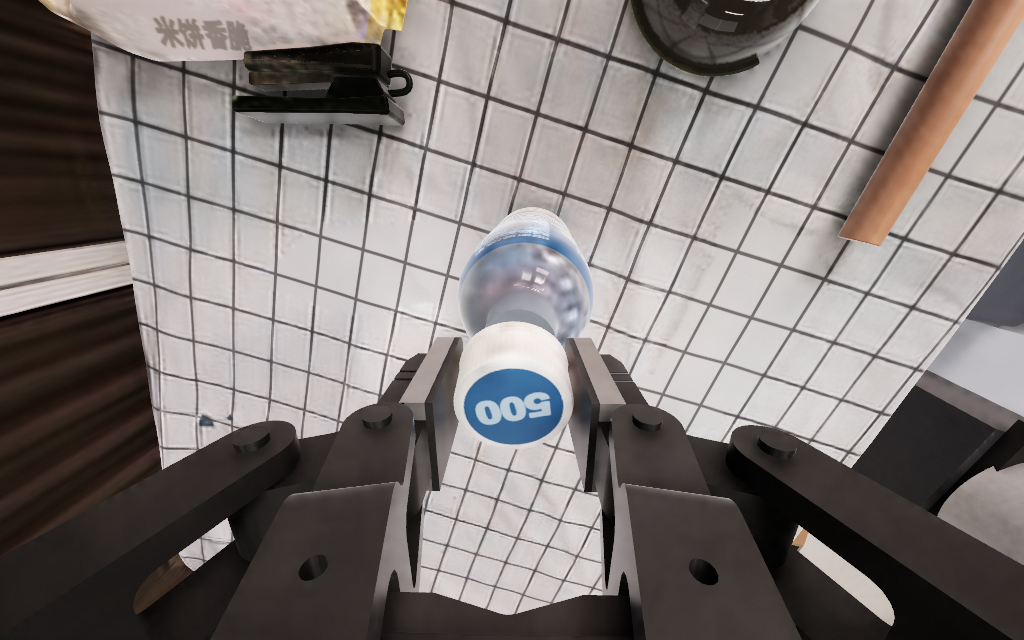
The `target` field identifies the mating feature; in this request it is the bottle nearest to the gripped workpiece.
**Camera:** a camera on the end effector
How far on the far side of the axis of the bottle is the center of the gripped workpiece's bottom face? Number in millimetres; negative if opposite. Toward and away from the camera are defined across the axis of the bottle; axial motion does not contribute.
-0.2

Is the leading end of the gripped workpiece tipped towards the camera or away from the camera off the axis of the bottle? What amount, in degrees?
towards, 7 degrees

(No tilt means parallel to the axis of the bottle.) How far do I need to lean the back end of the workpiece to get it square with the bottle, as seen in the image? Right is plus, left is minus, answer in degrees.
-5°

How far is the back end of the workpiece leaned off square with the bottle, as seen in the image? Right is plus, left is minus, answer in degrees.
5°

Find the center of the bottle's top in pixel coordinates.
x=518, y=344

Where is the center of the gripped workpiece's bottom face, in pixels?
x=513, y=368

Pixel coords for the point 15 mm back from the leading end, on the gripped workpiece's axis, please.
x=513, y=403

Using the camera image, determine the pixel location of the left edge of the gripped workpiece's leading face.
x=459, y=363

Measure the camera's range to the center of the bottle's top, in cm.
12.1 cm

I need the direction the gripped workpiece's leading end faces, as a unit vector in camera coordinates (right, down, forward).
[0.01, -0.47, 0.88]

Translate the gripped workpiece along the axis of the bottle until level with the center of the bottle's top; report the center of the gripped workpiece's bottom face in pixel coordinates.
x=517, y=343
